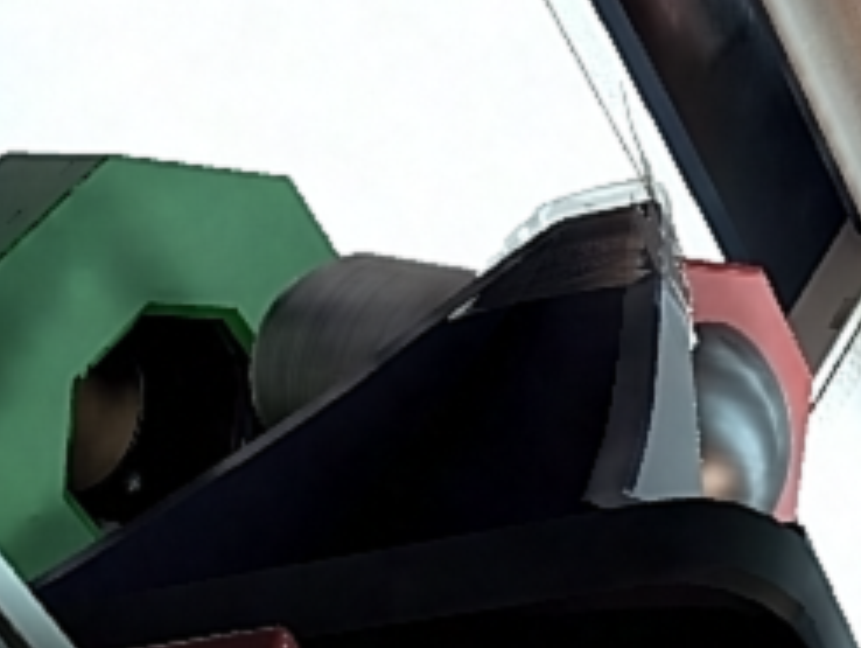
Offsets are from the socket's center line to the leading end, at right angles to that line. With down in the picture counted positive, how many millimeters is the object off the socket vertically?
-10.8 mm
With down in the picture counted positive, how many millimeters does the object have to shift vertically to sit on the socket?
10.8 mm
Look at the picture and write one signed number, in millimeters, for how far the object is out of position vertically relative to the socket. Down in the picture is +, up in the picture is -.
-10.8 mm
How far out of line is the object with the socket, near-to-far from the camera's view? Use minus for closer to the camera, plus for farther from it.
+3.7 mm
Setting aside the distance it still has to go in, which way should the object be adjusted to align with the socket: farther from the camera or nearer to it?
Nearer
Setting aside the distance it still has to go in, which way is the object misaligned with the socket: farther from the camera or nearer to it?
Farther
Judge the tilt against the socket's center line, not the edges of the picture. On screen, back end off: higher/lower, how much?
Lower, 3.4°
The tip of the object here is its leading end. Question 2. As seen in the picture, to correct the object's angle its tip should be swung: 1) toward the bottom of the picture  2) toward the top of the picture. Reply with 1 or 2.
1
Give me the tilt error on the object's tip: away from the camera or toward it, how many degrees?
Away from the camera, 3.4°
